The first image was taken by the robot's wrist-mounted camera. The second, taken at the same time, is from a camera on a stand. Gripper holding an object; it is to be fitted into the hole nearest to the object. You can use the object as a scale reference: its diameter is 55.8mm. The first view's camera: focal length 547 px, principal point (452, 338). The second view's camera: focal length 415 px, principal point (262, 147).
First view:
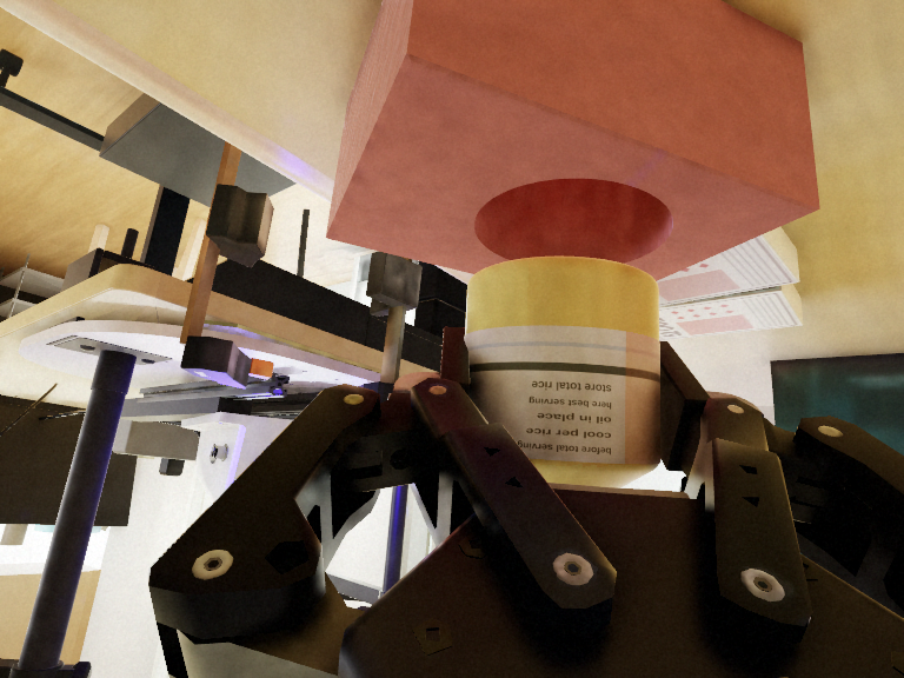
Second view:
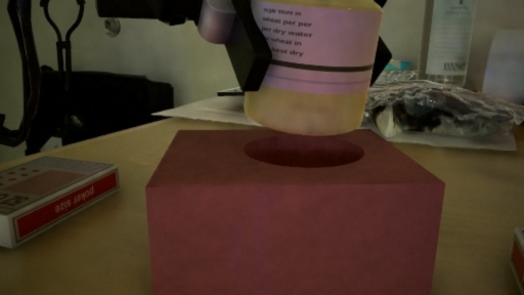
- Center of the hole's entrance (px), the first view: (570, 231)
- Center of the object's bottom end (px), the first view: (560, 280)
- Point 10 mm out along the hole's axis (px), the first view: (569, 262)
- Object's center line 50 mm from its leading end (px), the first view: (555, 451)
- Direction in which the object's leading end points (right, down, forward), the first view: [0.06, -0.99, 0.15]
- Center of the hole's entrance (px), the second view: (303, 149)
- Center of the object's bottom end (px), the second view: (301, 119)
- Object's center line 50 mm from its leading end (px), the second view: (315, 7)
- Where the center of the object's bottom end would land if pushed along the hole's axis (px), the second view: (300, 150)
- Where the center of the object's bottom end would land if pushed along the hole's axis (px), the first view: (561, 233)
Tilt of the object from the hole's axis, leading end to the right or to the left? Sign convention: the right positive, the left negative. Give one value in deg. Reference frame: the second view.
-4.9
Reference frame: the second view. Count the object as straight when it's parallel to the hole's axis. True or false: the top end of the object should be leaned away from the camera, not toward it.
True
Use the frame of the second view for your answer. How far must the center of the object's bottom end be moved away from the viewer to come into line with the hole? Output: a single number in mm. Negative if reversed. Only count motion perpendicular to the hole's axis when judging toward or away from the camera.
+2.3
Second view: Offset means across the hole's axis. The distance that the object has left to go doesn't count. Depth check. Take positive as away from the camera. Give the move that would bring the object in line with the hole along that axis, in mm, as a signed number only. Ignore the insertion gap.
+2.3
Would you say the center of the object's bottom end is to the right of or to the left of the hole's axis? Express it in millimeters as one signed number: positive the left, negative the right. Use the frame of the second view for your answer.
+1.2
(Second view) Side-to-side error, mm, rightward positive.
-1.2 mm
